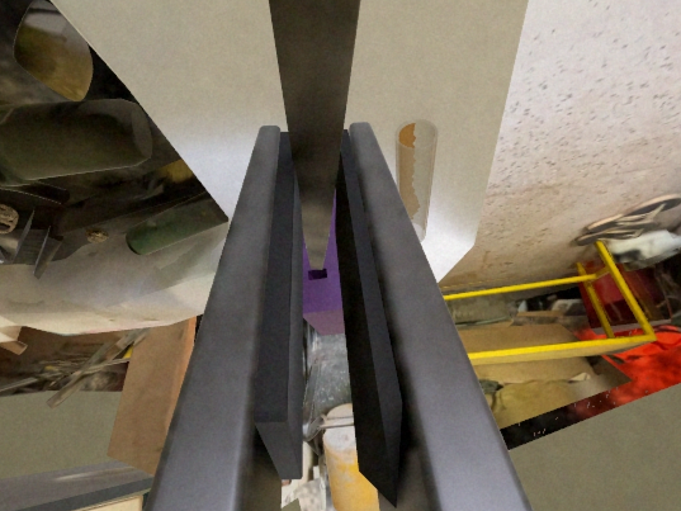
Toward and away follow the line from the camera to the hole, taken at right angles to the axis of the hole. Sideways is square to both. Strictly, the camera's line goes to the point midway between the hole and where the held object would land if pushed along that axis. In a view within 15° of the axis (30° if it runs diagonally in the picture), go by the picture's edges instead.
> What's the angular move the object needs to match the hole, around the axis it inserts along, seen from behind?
14 degrees counterclockwise

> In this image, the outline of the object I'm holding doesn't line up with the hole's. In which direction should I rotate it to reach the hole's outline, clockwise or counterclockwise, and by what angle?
Counterclockwise, 14°.

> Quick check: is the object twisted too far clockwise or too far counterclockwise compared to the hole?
clockwise

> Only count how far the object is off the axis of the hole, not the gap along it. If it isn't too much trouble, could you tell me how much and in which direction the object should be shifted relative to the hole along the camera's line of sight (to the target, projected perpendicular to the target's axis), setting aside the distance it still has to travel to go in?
1.2 mm away from the camera

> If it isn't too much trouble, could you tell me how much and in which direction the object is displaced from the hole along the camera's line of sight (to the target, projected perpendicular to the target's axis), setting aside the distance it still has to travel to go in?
1.2 mm toward the camera

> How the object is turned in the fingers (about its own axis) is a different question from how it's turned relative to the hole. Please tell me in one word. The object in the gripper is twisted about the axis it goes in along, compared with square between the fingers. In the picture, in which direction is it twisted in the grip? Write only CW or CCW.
CW

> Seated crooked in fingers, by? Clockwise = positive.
+11°

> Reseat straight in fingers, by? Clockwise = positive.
-11°

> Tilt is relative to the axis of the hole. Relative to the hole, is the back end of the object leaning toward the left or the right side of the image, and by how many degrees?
Toward the right side, 5 degrees

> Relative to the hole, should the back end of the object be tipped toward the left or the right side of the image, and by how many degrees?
Toward the left side, 5 degrees

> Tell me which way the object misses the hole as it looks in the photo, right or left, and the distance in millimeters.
Right, 1.7 millimeters

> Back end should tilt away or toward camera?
away
